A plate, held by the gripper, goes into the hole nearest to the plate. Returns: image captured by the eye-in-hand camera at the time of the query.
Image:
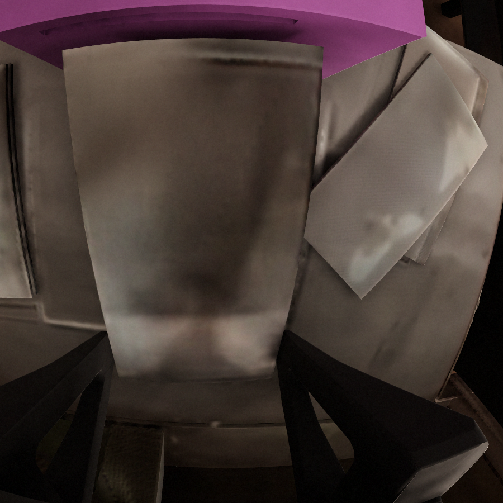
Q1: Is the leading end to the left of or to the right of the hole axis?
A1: right

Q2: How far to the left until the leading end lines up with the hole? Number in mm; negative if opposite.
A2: 6.1

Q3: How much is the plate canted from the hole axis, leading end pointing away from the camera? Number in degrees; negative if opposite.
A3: -13

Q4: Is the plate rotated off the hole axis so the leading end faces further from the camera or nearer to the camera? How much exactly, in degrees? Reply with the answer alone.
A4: nearer, 13°

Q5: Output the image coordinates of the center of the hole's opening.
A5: (164, 16)

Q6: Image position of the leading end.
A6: (192, 38)

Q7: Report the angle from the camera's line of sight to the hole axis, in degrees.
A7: 68°

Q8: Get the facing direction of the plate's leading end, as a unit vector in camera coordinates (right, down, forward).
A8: [-0.02, -0.86, -0.50]

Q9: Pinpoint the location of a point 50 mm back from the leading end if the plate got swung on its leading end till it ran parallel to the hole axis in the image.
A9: (195, 254)

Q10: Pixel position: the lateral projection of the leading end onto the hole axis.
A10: (165, 41)

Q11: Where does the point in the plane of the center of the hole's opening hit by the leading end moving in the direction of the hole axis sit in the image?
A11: (191, 14)
